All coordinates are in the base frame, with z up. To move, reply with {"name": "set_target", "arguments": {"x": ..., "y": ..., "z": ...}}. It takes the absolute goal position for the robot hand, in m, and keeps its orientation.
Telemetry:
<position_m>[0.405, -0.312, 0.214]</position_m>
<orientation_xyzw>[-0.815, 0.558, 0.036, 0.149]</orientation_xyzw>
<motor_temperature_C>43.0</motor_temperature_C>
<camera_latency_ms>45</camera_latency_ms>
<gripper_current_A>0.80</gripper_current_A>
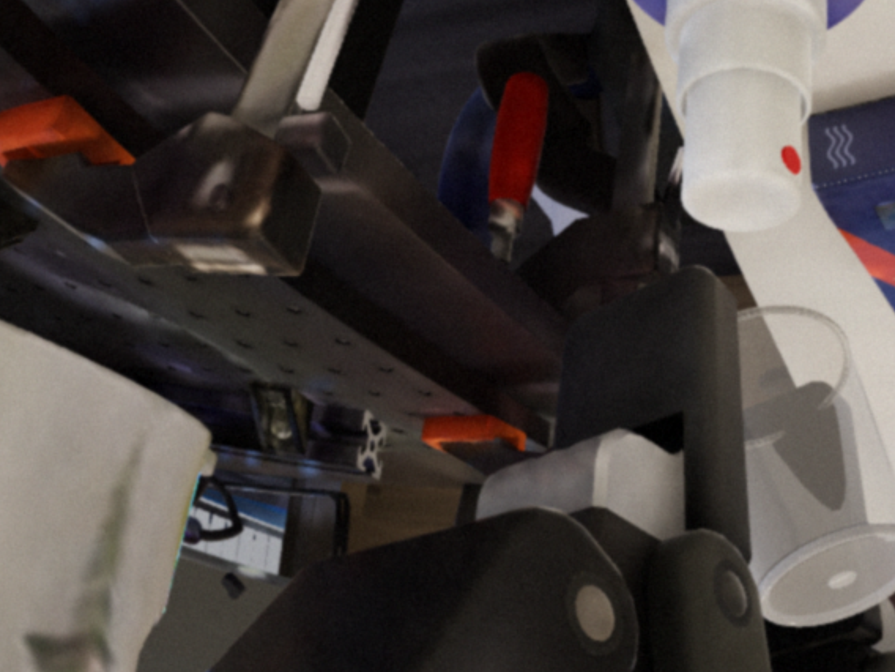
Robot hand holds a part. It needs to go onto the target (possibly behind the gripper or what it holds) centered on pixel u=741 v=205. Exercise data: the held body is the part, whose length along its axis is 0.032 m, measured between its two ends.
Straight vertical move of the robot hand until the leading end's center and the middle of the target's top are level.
{"name": "set_target", "arguments": {"x": 0.405, "y": -0.312, "z": 0.187}}
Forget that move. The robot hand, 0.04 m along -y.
{"name": "set_target", "arguments": {"x": 0.405, "y": -0.352, "z": 0.214}}
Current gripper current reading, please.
0.80 A
